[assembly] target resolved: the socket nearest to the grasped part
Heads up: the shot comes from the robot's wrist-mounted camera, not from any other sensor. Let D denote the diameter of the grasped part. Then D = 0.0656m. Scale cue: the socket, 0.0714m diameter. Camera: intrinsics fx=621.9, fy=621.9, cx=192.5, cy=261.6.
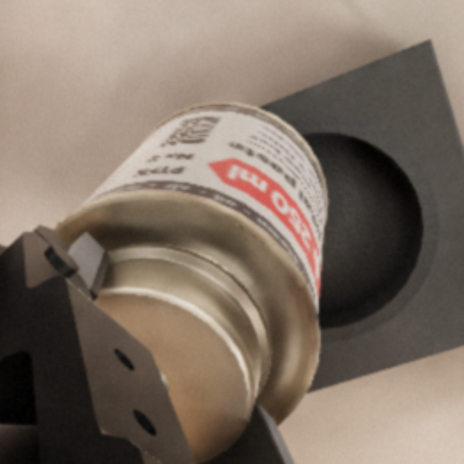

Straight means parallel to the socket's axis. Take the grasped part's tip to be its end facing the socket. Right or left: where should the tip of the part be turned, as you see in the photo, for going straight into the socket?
left

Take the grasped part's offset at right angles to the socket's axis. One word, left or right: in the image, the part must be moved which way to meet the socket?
right

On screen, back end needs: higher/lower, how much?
Higher, 14°

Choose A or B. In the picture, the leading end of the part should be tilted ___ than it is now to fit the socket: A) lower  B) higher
A

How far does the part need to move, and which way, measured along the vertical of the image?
14 mm toward the bottom

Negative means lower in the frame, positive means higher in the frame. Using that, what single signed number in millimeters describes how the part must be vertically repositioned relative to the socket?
-14 mm
